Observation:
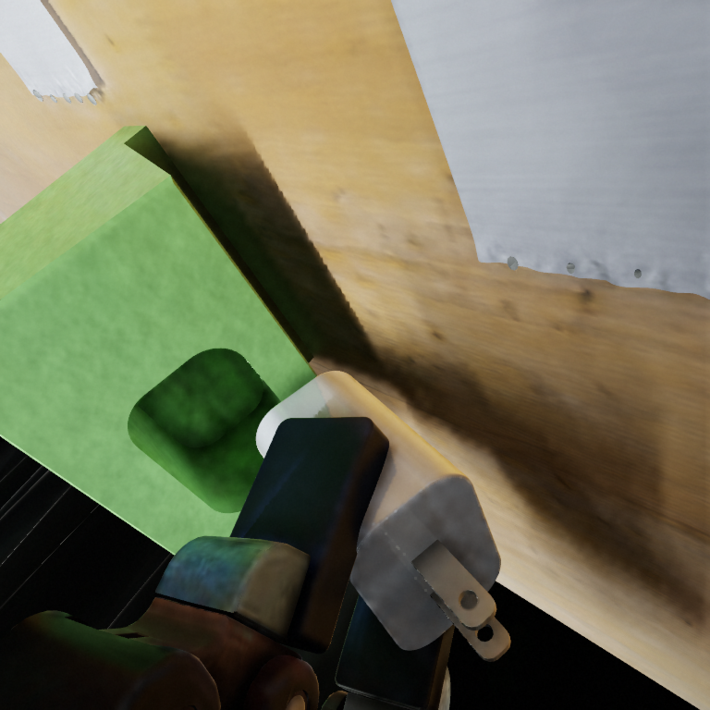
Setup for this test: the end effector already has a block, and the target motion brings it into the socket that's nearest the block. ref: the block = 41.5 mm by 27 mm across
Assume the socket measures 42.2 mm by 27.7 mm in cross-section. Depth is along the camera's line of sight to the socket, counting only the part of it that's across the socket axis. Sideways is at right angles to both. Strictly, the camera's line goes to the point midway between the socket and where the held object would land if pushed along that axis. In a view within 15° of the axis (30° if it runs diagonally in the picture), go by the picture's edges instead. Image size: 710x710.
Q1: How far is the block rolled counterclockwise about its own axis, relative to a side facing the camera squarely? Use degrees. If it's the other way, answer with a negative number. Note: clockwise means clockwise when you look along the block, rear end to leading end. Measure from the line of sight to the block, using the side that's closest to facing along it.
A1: -7
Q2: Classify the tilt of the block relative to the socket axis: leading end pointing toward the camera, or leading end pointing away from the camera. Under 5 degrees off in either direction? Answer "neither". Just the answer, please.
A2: neither
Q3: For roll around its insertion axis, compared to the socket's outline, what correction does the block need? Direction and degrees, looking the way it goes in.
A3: Counterclockwise 6°
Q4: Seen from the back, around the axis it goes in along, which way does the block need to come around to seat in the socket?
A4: Counterclockwise
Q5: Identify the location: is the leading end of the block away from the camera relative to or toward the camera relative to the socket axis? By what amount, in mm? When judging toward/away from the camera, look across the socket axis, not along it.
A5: 19.4 mm away
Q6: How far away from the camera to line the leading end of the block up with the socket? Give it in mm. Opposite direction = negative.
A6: -19.4
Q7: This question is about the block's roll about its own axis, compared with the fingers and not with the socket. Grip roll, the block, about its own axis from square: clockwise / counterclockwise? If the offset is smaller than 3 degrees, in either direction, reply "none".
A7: clockwise
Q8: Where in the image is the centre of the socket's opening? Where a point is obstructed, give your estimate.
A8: (227, 437)
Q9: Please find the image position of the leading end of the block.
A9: (329, 450)
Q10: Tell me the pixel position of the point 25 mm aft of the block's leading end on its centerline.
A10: (385, 514)
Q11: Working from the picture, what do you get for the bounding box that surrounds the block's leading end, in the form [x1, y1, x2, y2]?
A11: [242, 356, 398, 531]
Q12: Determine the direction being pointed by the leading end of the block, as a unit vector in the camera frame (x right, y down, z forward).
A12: [-0.50, -0.40, 0.76]
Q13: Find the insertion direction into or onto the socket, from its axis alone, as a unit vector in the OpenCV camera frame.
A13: [-0.51, -0.42, 0.76]
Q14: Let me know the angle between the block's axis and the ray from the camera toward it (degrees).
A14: 45
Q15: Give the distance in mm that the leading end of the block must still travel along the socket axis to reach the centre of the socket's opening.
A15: 3.3 mm
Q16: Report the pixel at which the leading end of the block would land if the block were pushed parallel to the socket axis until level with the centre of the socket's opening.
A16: (323, 442)
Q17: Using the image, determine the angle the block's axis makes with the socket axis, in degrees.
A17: 1
